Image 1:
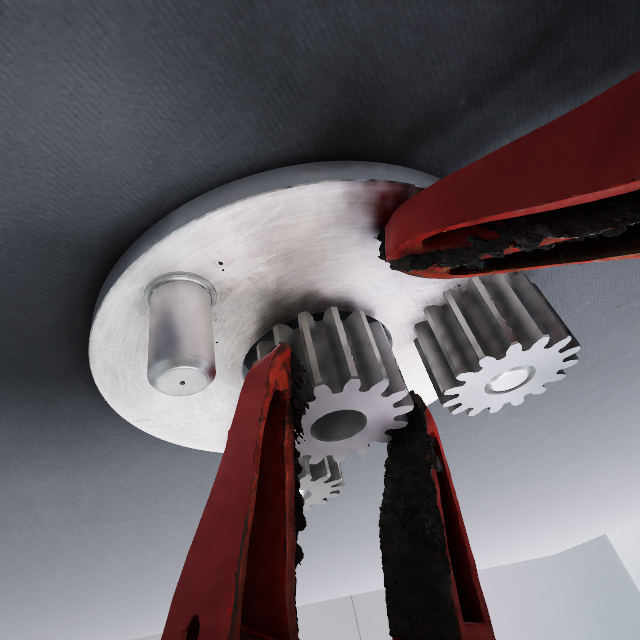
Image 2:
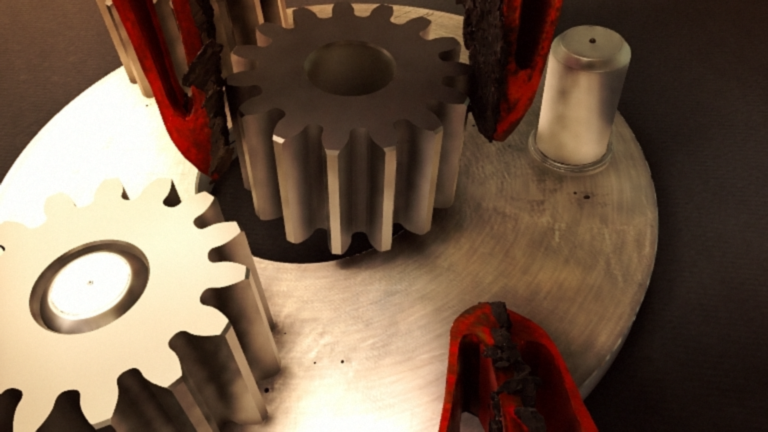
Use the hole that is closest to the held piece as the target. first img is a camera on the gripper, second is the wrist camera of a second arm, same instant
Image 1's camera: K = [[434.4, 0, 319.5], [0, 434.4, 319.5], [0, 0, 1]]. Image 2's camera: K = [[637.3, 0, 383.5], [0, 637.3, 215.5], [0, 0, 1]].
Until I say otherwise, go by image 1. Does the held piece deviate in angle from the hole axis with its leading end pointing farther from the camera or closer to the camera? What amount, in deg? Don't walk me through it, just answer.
Farther, 5°
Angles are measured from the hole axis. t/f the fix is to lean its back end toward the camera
false
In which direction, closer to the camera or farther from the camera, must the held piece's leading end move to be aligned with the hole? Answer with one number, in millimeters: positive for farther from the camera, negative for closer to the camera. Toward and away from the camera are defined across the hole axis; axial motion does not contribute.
10.0
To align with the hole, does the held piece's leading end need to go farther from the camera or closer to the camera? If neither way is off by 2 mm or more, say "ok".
Farther
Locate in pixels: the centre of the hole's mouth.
(318,362)
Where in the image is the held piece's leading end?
(321,355)
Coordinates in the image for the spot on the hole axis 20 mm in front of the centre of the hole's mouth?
(332,415)
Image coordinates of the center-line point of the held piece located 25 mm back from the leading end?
(338,425)
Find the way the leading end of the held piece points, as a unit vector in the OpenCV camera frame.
[-0.19, -0.70, 0.69]
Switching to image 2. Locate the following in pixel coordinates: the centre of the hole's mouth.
(316,168)
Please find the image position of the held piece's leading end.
(351,171)
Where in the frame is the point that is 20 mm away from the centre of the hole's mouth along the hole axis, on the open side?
(303,91)
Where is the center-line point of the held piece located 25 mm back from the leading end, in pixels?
(350,68)
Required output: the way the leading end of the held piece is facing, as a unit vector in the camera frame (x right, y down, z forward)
[-0.03, 0.65, 0.76]
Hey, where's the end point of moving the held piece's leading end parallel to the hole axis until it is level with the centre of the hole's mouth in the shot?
(353,187)
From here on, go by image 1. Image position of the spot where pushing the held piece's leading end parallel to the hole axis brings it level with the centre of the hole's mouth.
(318,344)
